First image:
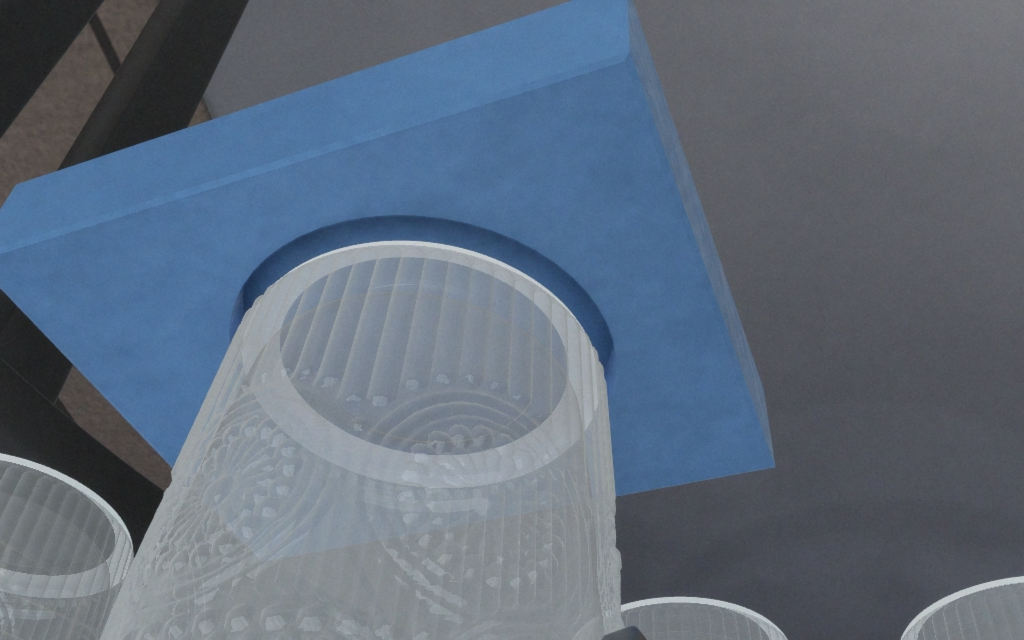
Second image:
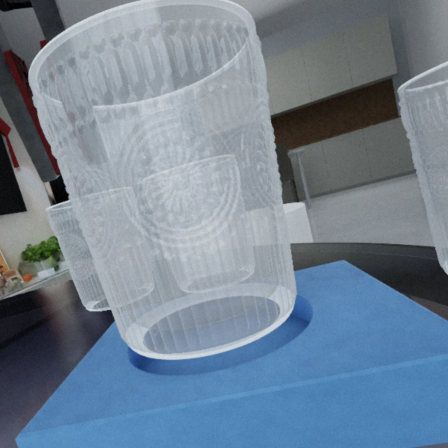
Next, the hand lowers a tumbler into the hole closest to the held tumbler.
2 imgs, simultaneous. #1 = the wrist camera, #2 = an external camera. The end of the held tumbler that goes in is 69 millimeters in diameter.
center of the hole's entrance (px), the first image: [422, 366]
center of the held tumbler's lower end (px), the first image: [423, 365]
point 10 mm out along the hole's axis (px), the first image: [416, 405]
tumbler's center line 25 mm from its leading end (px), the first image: [405, 472]
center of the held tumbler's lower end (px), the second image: [210, 321]
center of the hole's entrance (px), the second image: [217, 323]
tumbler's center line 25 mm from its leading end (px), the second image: [194, 260]
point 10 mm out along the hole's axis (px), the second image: [210, 300]
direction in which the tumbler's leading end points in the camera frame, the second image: [0.25, 0.96, 0.13]
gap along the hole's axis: 2.8 mm
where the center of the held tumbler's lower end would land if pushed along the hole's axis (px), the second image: [212, 327]
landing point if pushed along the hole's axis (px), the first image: [425, 354]
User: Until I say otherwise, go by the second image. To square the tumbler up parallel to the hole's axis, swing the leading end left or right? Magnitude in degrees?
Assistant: 1° right
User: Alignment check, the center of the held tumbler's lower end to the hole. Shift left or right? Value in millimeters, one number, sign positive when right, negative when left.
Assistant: 2.3
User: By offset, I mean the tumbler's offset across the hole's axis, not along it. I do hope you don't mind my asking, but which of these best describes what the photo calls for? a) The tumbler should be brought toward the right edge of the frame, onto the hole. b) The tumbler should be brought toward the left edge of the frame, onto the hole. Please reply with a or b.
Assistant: a
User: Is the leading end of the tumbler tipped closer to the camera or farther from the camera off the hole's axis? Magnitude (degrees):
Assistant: 0°
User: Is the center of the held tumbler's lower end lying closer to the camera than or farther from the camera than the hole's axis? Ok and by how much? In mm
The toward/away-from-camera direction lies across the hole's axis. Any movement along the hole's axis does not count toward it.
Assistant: 2.6 mm closer
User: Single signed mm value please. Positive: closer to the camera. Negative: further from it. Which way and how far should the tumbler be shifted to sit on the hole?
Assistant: -2.6
